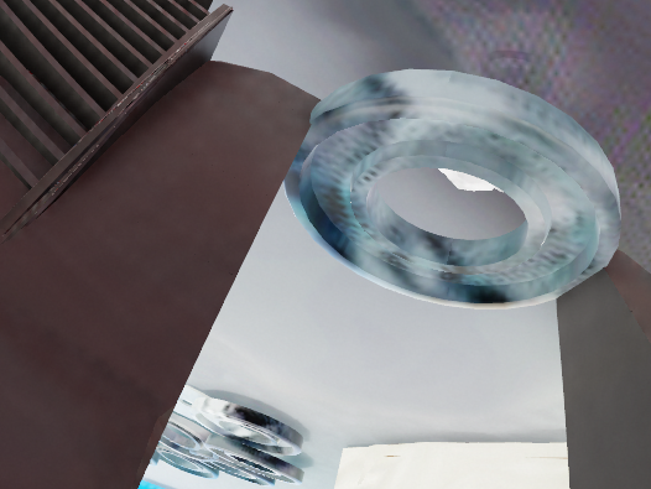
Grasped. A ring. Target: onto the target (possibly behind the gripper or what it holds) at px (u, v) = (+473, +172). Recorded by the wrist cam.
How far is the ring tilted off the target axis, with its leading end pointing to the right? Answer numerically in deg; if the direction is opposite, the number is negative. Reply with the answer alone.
1
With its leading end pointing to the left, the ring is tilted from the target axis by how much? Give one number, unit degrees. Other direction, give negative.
-1
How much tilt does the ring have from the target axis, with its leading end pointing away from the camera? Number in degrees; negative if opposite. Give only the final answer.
-5
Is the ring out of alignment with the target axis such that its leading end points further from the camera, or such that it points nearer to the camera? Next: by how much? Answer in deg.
Nearer, 5°
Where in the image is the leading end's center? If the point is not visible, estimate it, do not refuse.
(453, 194)
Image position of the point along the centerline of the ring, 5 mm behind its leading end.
(446, 221)
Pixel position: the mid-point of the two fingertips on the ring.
(445, 180)
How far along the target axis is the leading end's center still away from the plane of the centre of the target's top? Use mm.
5.4 mm
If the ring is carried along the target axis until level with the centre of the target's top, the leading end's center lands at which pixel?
(459, 167)
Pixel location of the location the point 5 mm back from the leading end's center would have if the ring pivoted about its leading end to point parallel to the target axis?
(446, 220)
